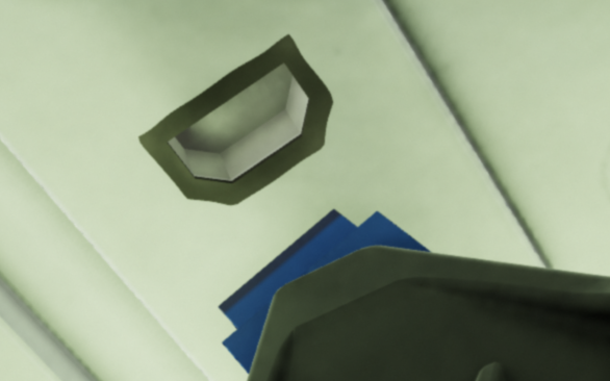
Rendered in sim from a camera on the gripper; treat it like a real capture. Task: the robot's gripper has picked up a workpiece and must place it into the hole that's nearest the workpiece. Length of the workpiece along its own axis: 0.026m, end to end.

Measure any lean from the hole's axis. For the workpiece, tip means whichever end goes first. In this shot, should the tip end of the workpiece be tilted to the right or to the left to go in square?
It should be tilted to the right.

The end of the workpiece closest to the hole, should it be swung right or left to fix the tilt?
It should be swung right.

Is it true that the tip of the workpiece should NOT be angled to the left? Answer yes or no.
yes

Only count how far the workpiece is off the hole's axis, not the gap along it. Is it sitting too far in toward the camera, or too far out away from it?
Too far out away from it
